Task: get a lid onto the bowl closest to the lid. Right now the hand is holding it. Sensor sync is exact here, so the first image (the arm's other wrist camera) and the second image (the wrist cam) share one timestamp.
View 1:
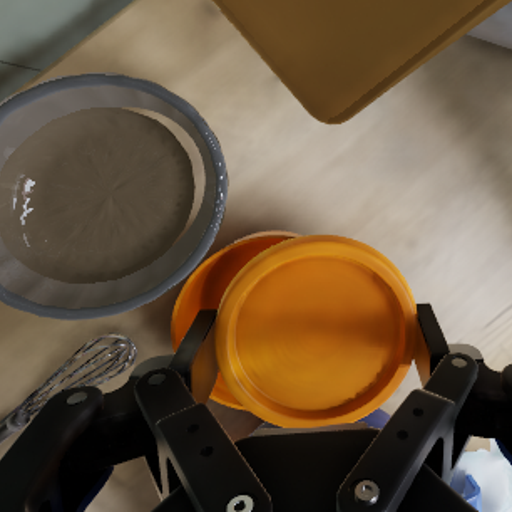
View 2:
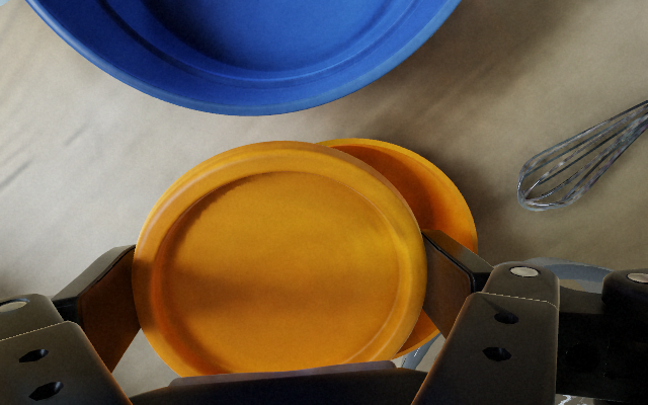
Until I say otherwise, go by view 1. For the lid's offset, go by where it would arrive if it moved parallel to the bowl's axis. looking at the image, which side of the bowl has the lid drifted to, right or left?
right
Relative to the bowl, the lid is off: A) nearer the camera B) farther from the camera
B
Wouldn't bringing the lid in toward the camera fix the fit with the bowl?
Yes
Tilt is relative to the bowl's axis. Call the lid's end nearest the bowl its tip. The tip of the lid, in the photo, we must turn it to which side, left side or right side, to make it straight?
left
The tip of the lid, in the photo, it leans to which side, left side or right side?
right
